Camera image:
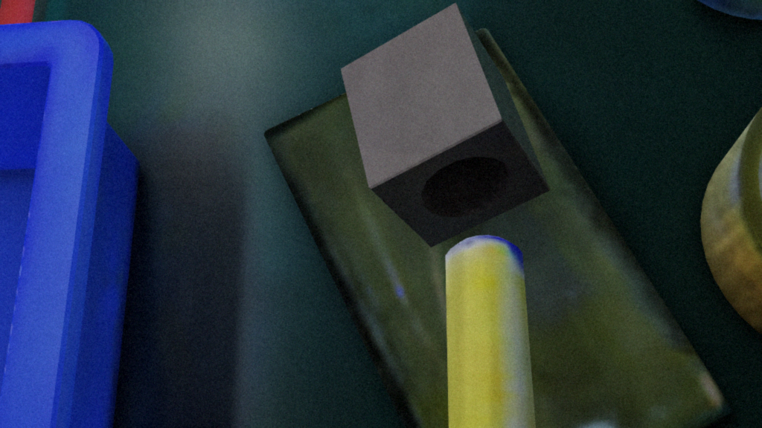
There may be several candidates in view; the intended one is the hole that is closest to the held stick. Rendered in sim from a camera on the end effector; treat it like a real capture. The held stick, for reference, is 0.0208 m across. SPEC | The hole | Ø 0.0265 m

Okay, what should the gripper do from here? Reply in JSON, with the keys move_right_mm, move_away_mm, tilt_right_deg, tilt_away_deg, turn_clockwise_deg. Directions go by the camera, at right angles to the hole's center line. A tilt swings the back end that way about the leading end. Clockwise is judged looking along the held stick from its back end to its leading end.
{"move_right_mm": 0.9, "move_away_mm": -3.7, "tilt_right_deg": 14, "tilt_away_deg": -3, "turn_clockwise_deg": 0}
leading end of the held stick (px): [483, 248]
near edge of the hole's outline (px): [457, 160]
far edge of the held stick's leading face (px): [488, 262]
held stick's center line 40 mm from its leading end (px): [490, 388]
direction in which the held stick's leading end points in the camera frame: [0.02, -0.86, 0.51]
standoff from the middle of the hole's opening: 18 mm
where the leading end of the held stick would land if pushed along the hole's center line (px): [466, 196]
